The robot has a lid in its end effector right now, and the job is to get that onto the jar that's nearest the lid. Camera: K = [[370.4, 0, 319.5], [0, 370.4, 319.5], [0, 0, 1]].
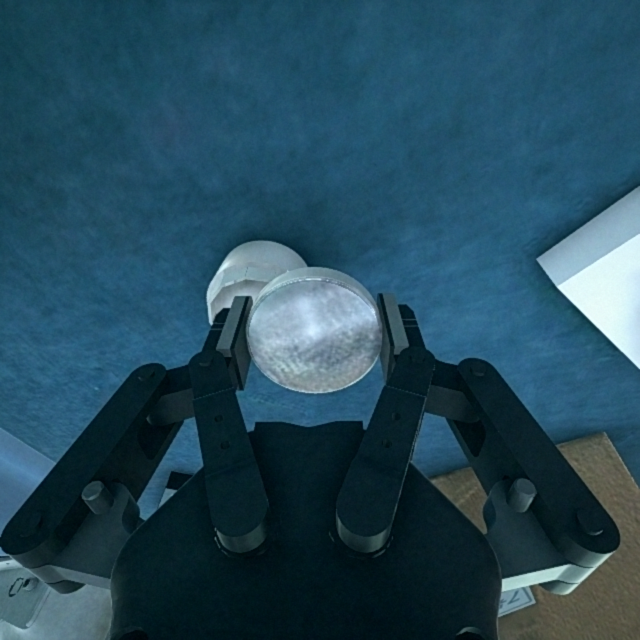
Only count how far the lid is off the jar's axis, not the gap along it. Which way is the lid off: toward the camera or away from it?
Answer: Toward the camera, 16.2 mm.
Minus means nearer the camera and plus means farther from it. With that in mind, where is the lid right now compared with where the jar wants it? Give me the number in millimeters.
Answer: -16.2 mm
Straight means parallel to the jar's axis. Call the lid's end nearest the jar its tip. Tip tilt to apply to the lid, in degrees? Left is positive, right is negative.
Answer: +2°
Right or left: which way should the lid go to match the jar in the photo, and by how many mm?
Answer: Left, 26.4 mm
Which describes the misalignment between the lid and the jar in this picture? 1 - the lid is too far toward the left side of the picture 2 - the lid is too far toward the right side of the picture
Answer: 2
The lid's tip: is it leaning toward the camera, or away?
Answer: away
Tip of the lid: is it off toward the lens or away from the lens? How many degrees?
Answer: Away from the lens, 12°
